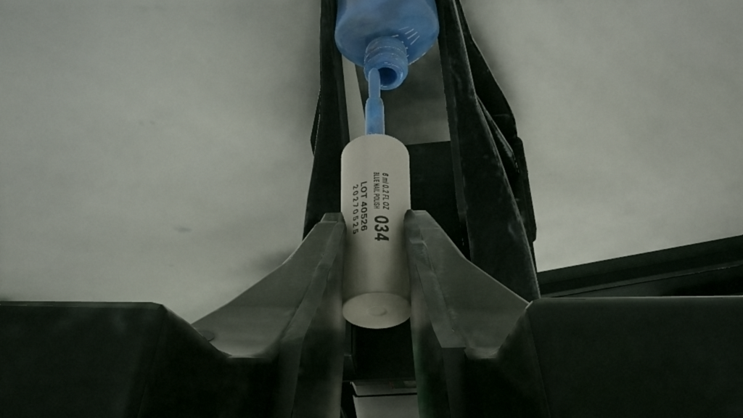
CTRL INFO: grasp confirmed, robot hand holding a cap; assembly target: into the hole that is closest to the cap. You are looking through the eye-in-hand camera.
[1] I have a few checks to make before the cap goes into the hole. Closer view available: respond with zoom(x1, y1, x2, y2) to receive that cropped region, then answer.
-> zoom(310, 30, 430, 150)
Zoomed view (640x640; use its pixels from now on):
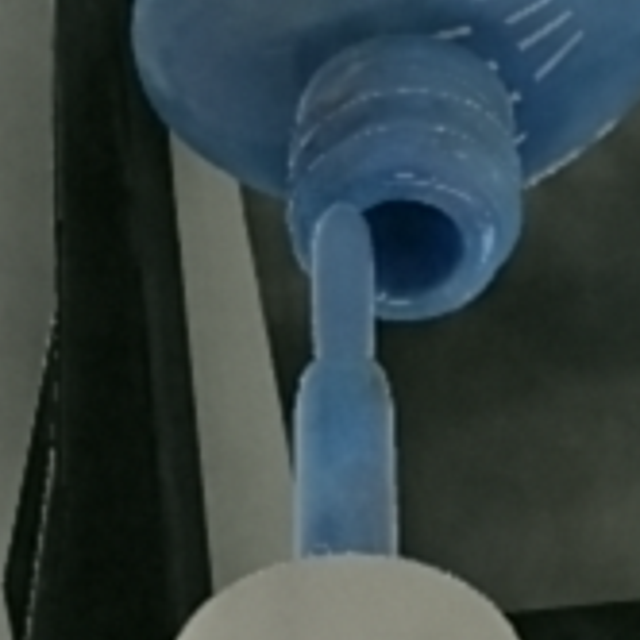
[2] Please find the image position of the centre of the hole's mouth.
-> (403, 247)
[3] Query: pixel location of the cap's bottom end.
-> (342, 212)
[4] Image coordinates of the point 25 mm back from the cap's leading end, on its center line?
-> (345, 542)
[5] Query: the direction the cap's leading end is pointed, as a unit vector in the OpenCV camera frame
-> [0.00, -0.77, 0.63]
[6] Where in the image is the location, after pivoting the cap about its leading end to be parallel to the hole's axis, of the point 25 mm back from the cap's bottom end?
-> (335, 554)
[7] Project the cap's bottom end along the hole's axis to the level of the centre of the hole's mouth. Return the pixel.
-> (342, 199)
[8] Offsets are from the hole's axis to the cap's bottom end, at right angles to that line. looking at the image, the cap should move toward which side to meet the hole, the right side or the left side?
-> the right side
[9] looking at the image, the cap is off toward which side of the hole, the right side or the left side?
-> the left side
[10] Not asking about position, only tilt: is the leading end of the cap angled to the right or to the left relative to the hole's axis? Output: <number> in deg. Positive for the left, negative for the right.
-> 1
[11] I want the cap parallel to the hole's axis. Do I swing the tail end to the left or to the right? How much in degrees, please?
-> left, 1 degree
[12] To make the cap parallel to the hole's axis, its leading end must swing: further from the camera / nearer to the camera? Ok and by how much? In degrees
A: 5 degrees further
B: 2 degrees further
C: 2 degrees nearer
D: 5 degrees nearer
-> C
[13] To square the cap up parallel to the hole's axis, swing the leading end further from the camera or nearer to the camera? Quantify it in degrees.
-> nearer, 2 degrees
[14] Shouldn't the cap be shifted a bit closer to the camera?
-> No
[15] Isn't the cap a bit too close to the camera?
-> Yes
